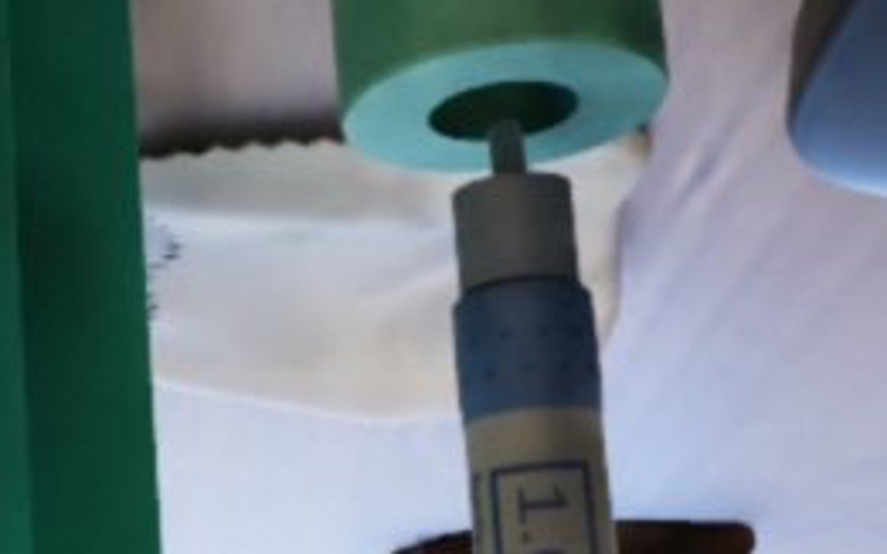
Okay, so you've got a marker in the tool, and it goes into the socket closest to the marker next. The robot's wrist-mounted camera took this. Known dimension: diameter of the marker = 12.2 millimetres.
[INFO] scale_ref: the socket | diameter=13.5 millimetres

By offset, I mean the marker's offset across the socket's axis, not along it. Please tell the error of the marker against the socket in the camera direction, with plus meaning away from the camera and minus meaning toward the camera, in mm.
-3.1 mm
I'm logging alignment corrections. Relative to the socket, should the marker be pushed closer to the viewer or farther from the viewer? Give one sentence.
It should be pushed farther from the viewer.
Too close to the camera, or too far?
Too close.
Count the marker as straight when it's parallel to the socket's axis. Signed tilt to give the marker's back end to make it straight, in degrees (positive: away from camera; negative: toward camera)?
-3°
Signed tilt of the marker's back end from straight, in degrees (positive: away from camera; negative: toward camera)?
+3°
